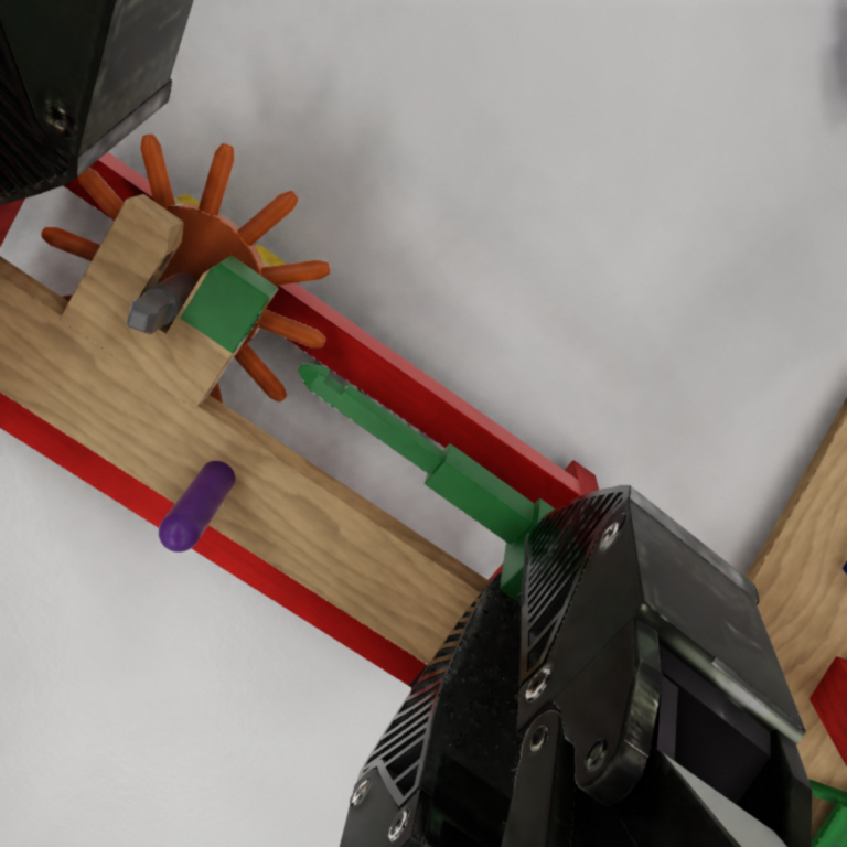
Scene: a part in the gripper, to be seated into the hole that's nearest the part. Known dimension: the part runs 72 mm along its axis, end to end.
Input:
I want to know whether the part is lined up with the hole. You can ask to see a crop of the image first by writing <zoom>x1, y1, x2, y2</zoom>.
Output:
<zoom>170, 210, 460, 500</zoom>
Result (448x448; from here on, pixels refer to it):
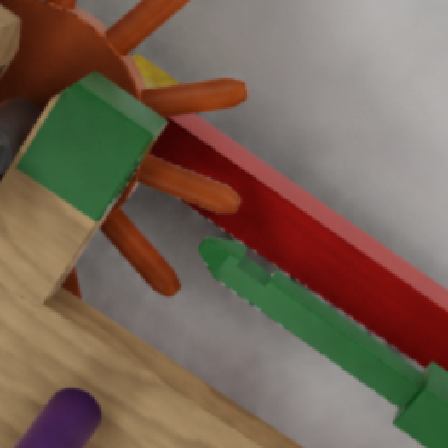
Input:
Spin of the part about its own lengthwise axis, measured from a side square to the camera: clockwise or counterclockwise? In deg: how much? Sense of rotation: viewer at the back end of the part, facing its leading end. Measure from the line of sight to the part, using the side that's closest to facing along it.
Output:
29.4° counterclockwise
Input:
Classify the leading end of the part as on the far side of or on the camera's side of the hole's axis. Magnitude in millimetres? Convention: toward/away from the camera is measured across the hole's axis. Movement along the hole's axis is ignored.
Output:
Unclear from this view: somewhere between 7.0 mm to the camera's side and 11.0 mm to the far side. I'd look again from closer, or from another side.
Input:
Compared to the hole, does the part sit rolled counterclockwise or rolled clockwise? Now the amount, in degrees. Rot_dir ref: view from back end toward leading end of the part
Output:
8.8° counterclockwise
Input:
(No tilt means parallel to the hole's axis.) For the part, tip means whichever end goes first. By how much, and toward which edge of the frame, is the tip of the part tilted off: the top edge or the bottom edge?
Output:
1.6° toward the top edge
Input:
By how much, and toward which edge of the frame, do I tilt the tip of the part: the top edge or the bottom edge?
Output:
1.6° toward the bottom edge
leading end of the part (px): [201, 242]
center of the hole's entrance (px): [128, 177]
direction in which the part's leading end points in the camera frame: [-0.80, -0.58, -0.15]
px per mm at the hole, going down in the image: 7.2
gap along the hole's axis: 13.2 mm
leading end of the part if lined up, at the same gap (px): [209, 231]
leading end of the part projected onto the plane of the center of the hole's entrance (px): [120, 188]
